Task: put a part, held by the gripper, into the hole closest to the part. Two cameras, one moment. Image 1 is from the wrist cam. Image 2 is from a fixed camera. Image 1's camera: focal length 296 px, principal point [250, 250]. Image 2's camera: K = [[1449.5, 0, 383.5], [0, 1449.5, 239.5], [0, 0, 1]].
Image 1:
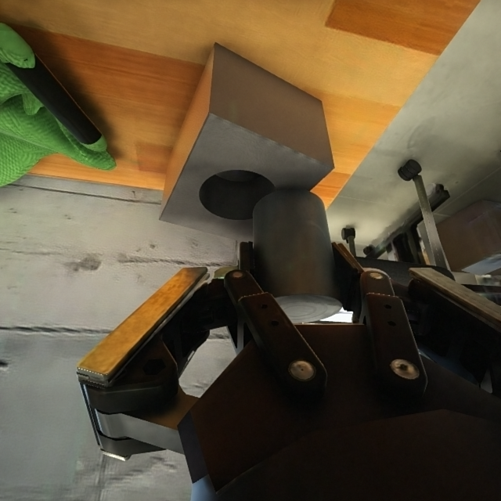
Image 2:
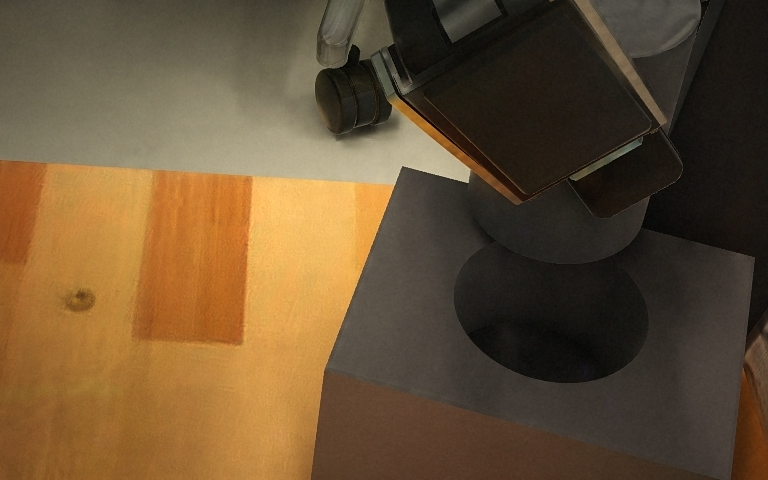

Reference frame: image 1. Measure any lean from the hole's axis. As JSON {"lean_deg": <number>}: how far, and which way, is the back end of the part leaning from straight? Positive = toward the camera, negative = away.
{"lean_deg": 2}
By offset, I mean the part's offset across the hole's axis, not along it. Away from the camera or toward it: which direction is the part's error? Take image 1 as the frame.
Away from the camera.
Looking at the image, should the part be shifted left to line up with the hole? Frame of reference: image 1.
Yes
